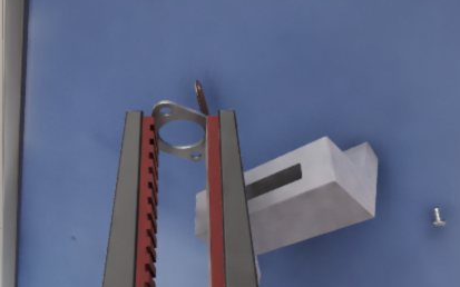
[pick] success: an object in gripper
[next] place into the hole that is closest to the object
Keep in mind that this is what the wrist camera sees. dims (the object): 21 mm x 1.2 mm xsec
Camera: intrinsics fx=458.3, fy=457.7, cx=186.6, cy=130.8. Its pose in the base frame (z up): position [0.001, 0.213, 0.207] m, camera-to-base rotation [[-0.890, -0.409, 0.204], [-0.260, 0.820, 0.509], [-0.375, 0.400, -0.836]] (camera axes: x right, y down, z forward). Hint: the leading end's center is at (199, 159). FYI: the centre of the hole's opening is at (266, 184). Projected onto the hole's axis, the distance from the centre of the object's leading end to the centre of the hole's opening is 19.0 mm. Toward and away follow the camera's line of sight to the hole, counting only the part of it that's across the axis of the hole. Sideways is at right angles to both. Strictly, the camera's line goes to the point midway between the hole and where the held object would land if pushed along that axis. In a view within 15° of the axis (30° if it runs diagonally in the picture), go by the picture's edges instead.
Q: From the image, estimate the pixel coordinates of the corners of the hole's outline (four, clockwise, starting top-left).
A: (234, 190), (300, 162), (302, 178), (234, 205)

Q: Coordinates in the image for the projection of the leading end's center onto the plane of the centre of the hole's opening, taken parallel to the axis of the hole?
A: (235, 186)

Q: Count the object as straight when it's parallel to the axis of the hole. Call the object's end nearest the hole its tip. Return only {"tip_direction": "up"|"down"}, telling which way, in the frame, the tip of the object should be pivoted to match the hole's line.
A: {"tip_direction": "up"}

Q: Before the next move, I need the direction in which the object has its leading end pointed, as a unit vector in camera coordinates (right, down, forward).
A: [0.38, 0.57, 0.73]

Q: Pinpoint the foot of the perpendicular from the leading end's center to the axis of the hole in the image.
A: (230, 156)

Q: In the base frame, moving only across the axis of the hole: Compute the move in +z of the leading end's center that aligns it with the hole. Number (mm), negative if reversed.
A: +4

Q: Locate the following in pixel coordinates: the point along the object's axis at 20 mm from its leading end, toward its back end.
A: (175, 123)

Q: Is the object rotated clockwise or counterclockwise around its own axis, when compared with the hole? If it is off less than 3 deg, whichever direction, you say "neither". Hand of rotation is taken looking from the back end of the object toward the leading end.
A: neither

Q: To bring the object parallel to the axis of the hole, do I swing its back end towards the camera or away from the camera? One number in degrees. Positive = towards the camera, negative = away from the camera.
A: -16

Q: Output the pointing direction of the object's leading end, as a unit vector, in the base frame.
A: [-0.42, 0.74, -0.52]

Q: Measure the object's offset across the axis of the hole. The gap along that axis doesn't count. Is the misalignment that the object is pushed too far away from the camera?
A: Yes

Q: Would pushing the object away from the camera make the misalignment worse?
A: Yes

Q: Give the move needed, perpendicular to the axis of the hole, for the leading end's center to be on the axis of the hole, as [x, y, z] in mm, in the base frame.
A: [-9.3, -8.6, 4.0]

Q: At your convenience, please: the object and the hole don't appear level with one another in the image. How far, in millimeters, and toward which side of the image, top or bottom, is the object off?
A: Toward the bottom, 7 mm

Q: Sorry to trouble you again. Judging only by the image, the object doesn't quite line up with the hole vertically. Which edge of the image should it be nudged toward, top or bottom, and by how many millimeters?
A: Top, 7 mm

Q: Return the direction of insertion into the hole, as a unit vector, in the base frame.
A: [-0.69, 0.52, -0.50]
